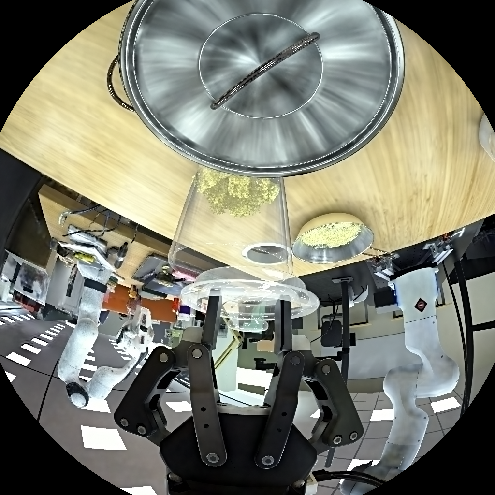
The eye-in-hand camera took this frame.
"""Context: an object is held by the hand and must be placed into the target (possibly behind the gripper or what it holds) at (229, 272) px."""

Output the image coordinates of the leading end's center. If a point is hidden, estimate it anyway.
[250, 287]
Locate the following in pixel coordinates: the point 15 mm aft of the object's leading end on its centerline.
[248, 309]
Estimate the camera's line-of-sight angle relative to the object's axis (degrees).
72
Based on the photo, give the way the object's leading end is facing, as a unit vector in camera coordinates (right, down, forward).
[0.07, -0.86, 0.51]
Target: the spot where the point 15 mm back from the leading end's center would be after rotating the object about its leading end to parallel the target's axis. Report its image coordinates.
[249, 309]
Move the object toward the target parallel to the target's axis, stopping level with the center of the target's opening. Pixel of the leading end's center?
[251, 275]
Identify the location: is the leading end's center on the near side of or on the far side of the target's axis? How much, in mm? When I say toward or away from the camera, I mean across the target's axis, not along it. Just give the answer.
2.8 mm to the far side
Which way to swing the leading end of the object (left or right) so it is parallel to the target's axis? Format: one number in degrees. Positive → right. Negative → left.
-1
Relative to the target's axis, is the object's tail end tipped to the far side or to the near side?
Near side
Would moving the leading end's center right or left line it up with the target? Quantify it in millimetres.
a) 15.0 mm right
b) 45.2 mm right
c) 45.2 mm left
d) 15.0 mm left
d
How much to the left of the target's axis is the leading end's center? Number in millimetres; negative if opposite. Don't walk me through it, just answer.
-15.0
